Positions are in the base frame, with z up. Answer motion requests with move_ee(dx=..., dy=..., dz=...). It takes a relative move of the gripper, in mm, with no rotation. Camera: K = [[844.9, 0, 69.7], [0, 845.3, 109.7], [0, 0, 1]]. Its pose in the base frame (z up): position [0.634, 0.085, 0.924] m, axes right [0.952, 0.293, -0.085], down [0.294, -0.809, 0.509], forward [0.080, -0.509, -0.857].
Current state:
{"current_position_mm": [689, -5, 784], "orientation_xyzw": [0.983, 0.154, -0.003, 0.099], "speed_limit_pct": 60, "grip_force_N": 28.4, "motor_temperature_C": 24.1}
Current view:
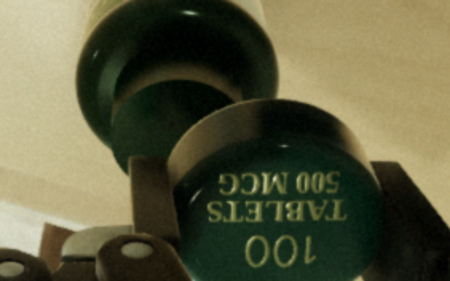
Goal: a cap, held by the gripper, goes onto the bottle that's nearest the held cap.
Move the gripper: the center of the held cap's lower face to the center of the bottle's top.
move_ee(dx=-13, dy=-10, dz=-24)
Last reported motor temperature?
24.1 C
